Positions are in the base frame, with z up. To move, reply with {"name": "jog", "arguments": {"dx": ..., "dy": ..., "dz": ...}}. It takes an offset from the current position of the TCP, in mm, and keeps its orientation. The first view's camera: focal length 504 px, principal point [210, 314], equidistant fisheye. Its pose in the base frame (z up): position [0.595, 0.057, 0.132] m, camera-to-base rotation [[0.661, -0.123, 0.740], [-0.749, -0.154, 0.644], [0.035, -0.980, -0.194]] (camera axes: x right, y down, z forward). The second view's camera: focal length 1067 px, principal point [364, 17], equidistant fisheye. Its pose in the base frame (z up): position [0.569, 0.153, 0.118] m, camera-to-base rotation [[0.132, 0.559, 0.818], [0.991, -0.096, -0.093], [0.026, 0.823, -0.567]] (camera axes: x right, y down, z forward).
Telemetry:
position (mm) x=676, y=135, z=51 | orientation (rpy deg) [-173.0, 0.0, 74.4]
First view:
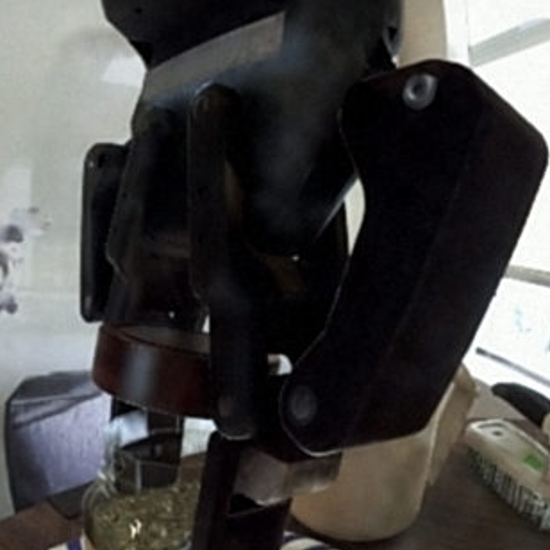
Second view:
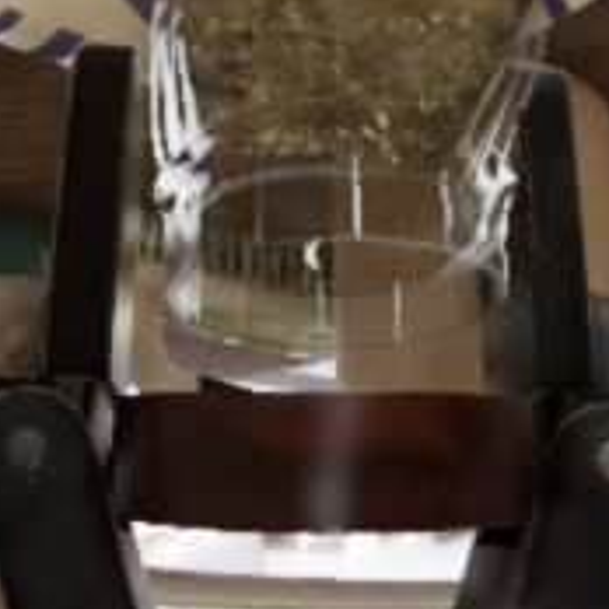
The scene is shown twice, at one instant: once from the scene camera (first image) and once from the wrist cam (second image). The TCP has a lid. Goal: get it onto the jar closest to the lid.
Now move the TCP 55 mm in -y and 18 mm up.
{"name": "jog", "arguments": {"dx": 0, "dy": -55, "dz": 18}}
